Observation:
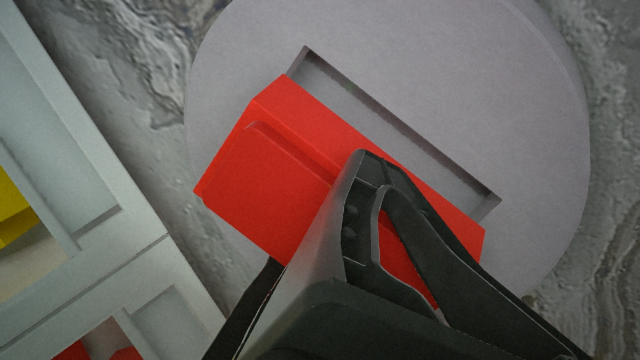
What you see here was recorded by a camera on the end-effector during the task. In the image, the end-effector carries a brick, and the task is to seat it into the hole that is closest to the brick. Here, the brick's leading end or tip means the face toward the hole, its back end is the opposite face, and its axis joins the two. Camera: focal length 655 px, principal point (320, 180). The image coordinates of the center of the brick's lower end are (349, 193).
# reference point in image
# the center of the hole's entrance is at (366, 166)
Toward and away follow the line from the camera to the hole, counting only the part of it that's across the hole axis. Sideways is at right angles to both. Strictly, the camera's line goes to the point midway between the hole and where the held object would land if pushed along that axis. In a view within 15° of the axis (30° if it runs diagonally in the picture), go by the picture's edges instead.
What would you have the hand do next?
It's lined up and straight, so guide it straight in.
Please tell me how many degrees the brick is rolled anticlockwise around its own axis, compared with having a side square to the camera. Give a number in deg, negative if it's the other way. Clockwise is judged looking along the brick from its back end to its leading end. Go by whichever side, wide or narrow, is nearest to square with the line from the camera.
-7.7
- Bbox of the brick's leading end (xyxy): [225, 72, 486, 301]
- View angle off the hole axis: 30.3 degrees
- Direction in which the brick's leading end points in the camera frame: [0.31, -0.44, 0.84]
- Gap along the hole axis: 19.0 mm
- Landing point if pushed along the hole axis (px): (369, 162)
